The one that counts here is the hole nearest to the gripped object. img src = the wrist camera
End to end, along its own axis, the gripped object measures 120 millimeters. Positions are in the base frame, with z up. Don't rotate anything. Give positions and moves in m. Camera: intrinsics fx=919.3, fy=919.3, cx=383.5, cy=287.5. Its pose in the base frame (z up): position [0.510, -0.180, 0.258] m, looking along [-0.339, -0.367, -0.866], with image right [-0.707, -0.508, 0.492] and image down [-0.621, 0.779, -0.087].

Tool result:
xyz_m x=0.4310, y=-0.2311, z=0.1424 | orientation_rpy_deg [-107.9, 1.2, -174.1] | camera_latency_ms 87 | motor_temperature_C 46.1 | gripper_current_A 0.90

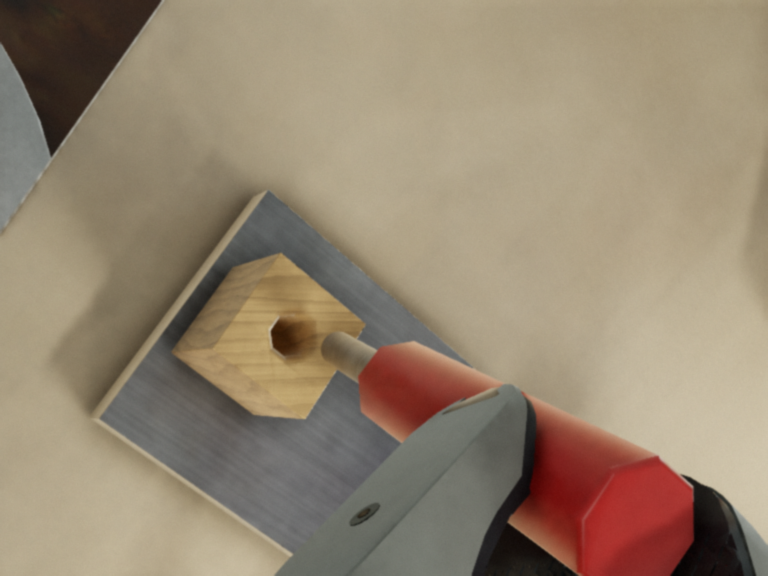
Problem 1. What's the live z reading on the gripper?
0.1424 m
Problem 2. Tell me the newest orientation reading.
[-107.9, 1.2, -174.1]
